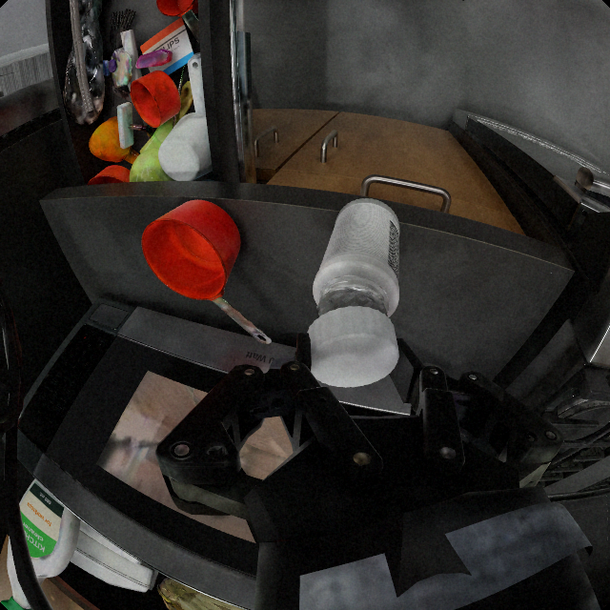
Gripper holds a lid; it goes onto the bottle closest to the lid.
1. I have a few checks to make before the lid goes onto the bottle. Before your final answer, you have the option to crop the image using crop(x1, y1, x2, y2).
crop(270, 250, 410, 390)
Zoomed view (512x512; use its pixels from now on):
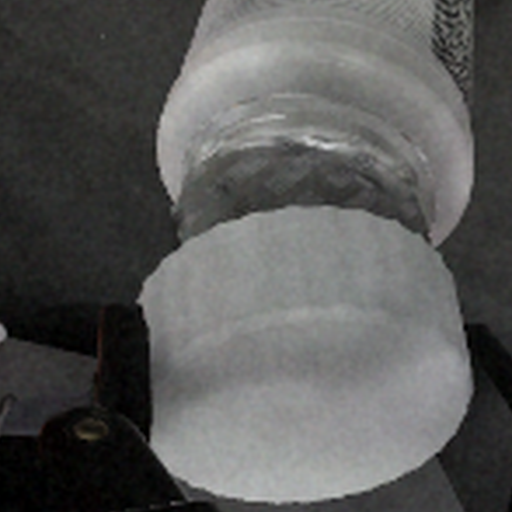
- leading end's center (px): (295, 320)
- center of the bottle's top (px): (299, 236)
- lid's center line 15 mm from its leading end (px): (304, 398)
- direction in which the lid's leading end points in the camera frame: [0.01, -0.70, 0.72]
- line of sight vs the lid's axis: 51°
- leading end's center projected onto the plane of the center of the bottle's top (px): (302, 283)

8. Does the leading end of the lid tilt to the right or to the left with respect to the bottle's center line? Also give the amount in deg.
left, 14°

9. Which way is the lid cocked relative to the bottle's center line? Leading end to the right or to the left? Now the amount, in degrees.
left, 14°

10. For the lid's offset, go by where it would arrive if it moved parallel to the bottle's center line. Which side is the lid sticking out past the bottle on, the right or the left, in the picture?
right

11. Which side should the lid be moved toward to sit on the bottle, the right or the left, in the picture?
left

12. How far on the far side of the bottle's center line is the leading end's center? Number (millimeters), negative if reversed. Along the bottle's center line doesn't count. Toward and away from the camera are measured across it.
10.9

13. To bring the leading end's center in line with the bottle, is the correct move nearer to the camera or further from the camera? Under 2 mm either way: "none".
nearer

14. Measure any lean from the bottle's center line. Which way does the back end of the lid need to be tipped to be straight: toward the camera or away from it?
The back end needs to be tipped away from the camera.

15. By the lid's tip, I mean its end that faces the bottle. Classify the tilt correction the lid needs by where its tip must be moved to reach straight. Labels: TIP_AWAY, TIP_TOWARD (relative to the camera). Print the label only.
TIP_TOWARD
